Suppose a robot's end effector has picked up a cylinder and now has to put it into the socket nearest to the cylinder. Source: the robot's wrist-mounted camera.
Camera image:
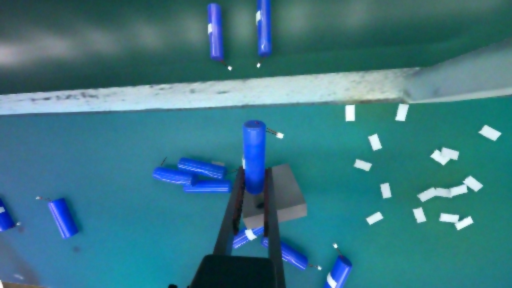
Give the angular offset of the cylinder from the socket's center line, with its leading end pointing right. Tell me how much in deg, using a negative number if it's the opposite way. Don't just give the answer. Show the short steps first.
Leading end at (255, 188)
50 mm back along its center line: (254, 143)
If it were straight, that would be at (242, 147)
The difference has a component of 13.3 px right
At about 1.25 px/mm, that's 13.3 / 1.25 = 10.6 mm
Its tail end leans asin(10.6 / 50) = 12° that way, so its leading end points left
So: -12
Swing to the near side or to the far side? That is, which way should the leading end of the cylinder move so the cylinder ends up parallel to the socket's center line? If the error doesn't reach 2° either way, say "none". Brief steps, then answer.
If it were straight, the cylinder would be seen about 40° from end-on
It's seen about 44° from end-on
Its tail end leans 44 - 40 = 4° to the far side, so its leading end points to the near side
So: Far side
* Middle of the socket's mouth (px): (260, 200)
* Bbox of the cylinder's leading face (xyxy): [245, 181, 264, 195]
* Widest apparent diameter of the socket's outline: 19 px
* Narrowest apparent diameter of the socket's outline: 16 px
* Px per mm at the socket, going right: 1.0
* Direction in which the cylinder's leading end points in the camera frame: [0.01, 0.87, 0.50]
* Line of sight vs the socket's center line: 36°
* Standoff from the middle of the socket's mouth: 17.7 mm
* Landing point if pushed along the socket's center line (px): (258, 199)
